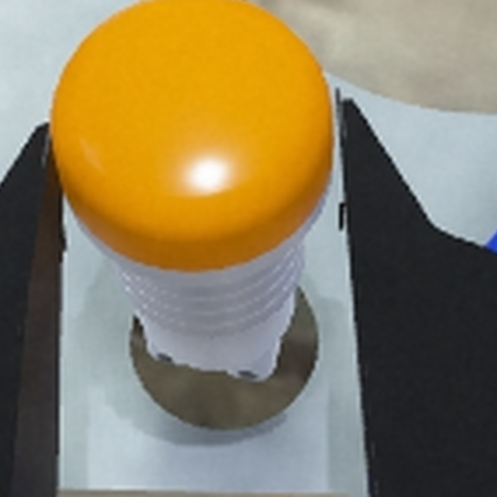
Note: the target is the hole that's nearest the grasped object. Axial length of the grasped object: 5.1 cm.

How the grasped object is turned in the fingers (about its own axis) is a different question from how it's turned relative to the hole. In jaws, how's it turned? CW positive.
+15°
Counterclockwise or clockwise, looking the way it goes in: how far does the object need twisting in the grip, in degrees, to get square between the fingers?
counterclockwise, 15 degrees
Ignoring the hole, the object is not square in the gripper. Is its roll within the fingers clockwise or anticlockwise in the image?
Clockwise
